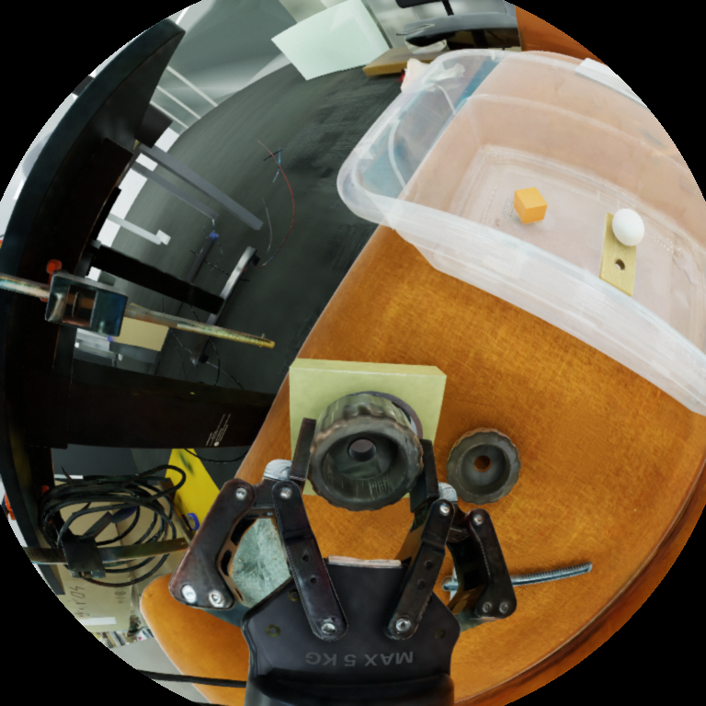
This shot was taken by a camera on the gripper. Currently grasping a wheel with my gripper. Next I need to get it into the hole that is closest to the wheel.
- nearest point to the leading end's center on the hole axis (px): [369, 453]
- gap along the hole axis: 11.6 mm
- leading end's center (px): [361, 441]
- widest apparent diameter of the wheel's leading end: 101 px
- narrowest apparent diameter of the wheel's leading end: 87 px
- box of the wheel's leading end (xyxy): [310, 393, 411, 481]
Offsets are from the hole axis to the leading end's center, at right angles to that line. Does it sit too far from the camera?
No.
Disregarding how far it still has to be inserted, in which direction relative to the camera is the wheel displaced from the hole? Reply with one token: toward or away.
toward
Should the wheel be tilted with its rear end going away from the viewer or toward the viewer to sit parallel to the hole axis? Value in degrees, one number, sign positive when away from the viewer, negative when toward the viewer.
4
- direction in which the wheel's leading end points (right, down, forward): [-0.03, -0.16, 0.99]
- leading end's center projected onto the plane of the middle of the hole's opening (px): [360, 431]
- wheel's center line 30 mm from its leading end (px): [365, 469]
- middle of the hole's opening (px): [368, 442]
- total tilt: 4°
